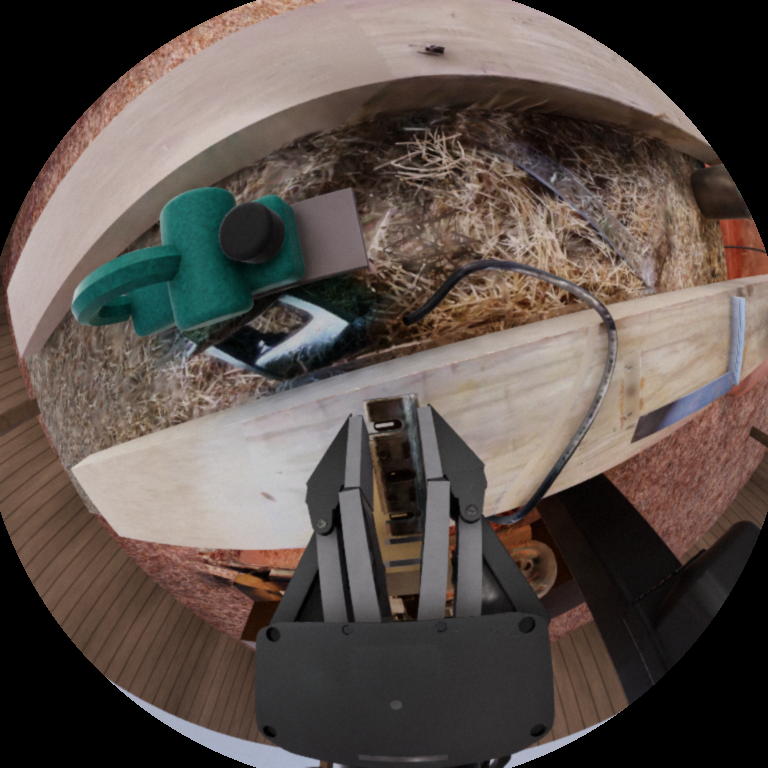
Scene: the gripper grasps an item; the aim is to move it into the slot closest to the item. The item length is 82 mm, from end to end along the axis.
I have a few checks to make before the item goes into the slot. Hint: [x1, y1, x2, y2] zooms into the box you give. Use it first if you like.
[290, 340, 510, 560]
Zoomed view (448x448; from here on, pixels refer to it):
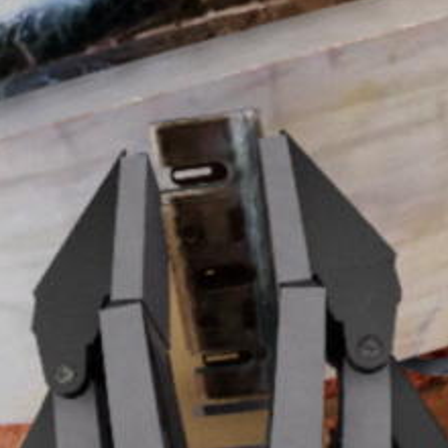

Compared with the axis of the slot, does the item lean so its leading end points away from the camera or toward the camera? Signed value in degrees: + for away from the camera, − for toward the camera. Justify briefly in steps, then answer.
Leading end at [246, 394]
50 mm back along its center line: [224, 239]
If it were straight, that would be at [224, 256]
The difference has a component of 19.8 px away from the camera
At about 2.29 px/mm, that's 19.8 / 2.29 = 8.6 mm
Its tail end leans asin(8.6 / 50) = 10° that way, so its leading end points toward the camera
Final answer: -10

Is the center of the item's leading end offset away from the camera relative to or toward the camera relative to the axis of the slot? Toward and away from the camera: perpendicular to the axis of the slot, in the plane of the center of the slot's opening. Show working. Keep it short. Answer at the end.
Leading end at [246, 394], slot at [248, 406]
Gap along the axis ≈ 8.8 mm
Pushed straight in, it lands at [249, 413]
Its miss has a component of 7.2 px toward the camera
Scale that way ≈ 2.49 px/mm
Offset = 7.2 / 2.49 = 2.9 mm
Final answer: toward

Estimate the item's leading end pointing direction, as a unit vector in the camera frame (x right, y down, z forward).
[0.15, 0.98, 0.13]

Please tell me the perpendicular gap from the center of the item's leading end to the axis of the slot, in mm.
2.9 mm
